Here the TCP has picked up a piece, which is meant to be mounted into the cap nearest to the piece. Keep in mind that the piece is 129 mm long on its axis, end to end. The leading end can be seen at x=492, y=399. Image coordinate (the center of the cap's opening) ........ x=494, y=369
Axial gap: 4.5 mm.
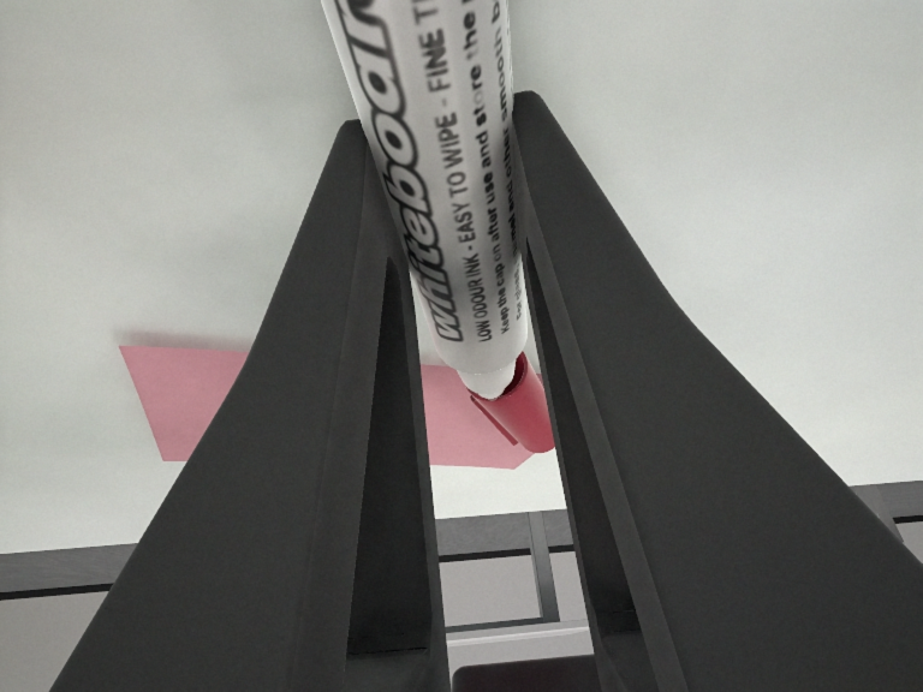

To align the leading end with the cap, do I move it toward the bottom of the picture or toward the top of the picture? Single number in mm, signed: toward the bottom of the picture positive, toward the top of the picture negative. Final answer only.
-9

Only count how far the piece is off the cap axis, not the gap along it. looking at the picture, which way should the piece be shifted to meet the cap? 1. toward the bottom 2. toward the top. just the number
2

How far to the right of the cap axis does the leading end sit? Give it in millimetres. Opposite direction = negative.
1

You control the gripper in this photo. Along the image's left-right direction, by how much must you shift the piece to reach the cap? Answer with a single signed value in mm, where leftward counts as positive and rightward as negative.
+1 mm

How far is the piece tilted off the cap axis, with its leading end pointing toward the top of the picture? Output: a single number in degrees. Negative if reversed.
-4
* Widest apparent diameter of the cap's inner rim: 60 px
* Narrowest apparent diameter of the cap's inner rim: 51 px
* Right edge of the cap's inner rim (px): x=523, y=364
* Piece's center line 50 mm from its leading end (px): x=461, y=233
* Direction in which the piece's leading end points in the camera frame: [0.13, 0.53, 0.83]
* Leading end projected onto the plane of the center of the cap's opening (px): x=499, y=406
